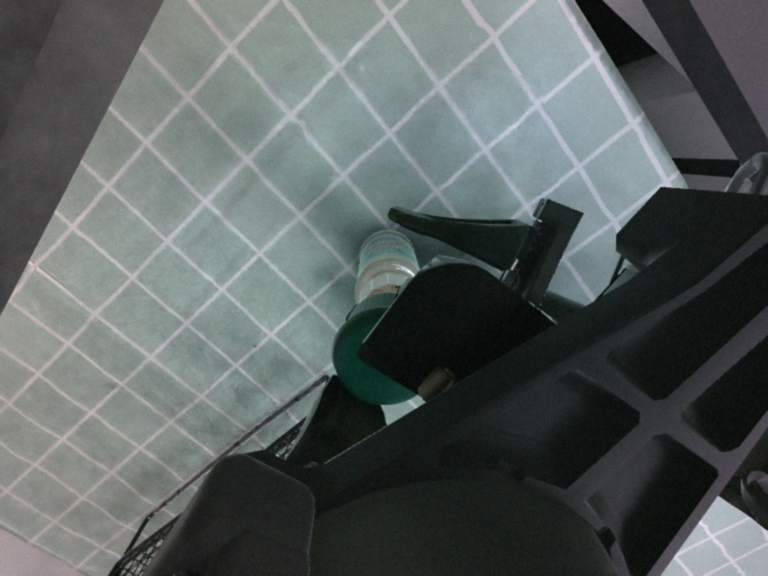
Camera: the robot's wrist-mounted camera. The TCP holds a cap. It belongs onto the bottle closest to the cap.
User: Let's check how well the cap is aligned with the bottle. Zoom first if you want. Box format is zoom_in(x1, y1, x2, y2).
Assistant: zoom_in(280, 230, 460, 410)
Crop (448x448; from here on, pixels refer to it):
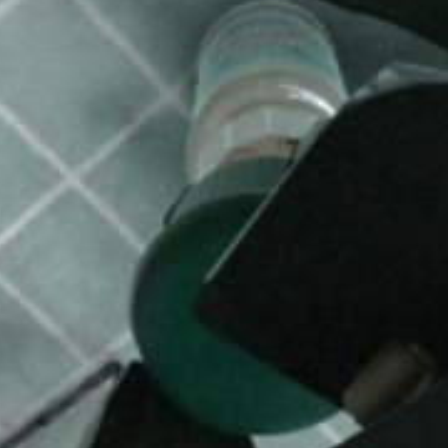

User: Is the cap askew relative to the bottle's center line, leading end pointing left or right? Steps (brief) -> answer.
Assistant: Leading end at x=270, y=254
10 mm back along its center line: x=267, y=282
If it were straight, that would be at x=272, y=284
The difference has a component of 4.7 px left
At about 6.74 px/mm, that's 4.7 / 6.74 = 0.7 mm
Its back end leans asin(0.7 / 10) = 4° that way, so its leading end points right
So: right

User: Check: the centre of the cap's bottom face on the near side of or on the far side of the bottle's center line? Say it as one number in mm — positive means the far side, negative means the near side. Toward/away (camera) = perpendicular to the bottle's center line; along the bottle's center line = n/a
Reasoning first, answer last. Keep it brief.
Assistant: Leading end at x=270, y=254, bottle at x=278, y=210
Gap along the axis ≈ 21.2 mm
Pushed straight on, it lands at x=266, y=201
Its miss has a component of 10.4 px to the near side
Scale that way ≈ 5.1 px/mm
Offset = 10.4 / 5.1 = 2.0 mm
So: -2.0

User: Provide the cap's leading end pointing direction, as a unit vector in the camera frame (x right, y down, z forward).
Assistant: [0.05, -0.31, 0.95]
